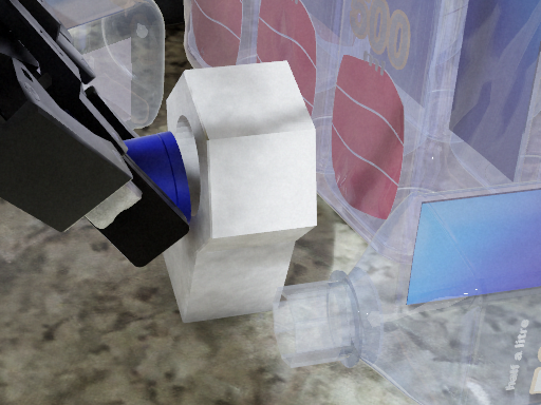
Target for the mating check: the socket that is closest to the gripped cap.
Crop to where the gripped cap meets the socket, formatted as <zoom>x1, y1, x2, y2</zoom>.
<zoom>70, 60, 320, 310</zoom>
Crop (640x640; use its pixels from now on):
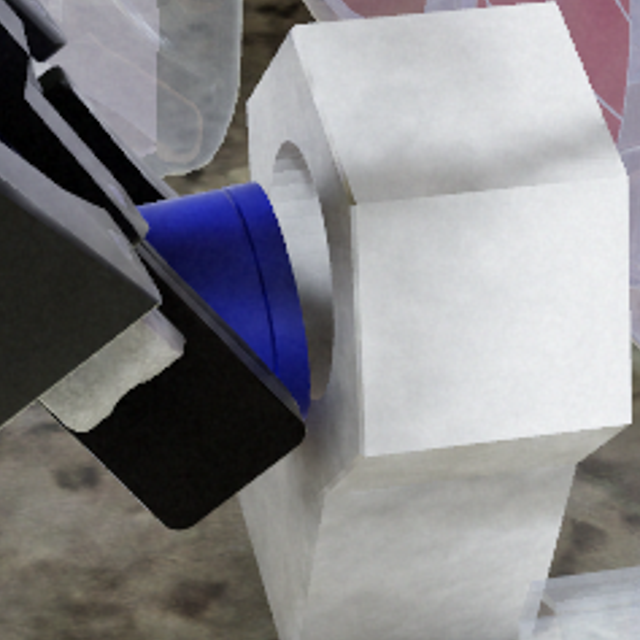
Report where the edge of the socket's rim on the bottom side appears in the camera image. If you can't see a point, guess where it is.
[315, 400]
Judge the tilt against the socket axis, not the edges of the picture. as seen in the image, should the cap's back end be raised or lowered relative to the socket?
it should be raised.
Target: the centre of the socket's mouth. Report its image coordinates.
[301, 270]
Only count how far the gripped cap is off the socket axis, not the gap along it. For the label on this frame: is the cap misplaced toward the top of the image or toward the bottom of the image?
Bottom
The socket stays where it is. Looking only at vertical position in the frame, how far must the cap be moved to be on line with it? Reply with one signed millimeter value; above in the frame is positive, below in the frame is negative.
+4 mm
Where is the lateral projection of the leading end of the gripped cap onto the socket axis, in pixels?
[277, 273]
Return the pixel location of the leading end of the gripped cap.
[277, 302]
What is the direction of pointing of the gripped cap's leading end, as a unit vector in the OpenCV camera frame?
[0.95, -0.20, 0.24]
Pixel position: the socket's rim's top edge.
[286, 140]
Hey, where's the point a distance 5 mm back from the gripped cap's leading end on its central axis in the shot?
[239, 309]
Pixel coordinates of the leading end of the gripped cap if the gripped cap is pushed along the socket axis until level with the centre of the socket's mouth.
[300, 299]
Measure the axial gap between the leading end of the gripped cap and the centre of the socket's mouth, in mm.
3 mm
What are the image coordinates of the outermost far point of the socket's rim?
[273, 274]
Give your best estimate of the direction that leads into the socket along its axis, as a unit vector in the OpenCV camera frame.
[0.96, -0.11, 0.27]
